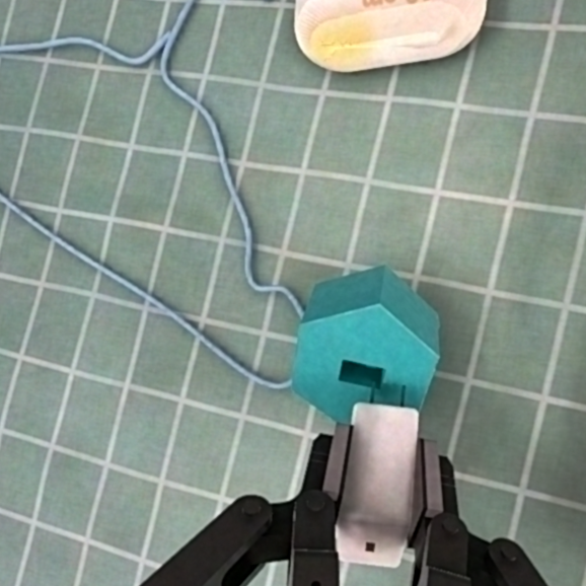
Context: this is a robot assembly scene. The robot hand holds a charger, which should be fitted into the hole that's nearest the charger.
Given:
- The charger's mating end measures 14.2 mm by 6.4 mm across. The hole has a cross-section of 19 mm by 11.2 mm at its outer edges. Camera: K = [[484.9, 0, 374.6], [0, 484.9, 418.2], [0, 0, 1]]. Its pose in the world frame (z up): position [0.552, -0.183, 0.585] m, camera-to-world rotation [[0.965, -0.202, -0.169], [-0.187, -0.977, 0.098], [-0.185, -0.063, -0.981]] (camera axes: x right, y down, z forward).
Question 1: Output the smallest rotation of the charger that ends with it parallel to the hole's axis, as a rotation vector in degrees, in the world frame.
[-13, 5, 3]
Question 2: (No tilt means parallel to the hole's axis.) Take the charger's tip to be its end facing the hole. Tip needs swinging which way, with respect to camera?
Away from the camera.
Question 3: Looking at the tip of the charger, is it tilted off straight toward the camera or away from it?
Toward
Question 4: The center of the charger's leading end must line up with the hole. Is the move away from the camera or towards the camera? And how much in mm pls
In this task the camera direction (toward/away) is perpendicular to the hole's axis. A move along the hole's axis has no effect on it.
3.4 mm towards
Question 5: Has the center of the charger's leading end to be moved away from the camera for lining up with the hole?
No
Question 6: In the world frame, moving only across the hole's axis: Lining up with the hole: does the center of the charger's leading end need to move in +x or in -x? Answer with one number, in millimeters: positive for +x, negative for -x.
-9.9
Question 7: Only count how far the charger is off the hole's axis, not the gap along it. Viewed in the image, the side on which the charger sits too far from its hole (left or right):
Right
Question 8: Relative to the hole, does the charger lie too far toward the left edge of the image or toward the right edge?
It lies too far toward the right edge.
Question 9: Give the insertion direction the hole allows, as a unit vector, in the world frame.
[0.07, 0.68, -0.73]
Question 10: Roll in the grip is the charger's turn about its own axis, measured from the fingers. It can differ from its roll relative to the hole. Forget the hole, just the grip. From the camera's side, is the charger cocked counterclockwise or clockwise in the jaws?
counterclockwise
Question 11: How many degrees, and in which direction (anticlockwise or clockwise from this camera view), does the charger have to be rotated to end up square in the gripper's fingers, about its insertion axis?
7°, clockwise
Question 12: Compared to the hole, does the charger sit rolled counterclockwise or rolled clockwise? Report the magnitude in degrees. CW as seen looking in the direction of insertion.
8° counterclockwise
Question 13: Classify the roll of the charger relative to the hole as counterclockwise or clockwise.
Counterclockwise
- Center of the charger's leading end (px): (388, 387)
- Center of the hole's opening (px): (362, 374)
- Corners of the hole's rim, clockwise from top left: (342, 359), (386, 369), (380, 389), (337, 380)
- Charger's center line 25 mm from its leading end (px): (383, 435)
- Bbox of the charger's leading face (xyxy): [371, 380, 406, 394]
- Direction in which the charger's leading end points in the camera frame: [0.10, -0.81, 0.58]
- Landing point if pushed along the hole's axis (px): (388, 384)
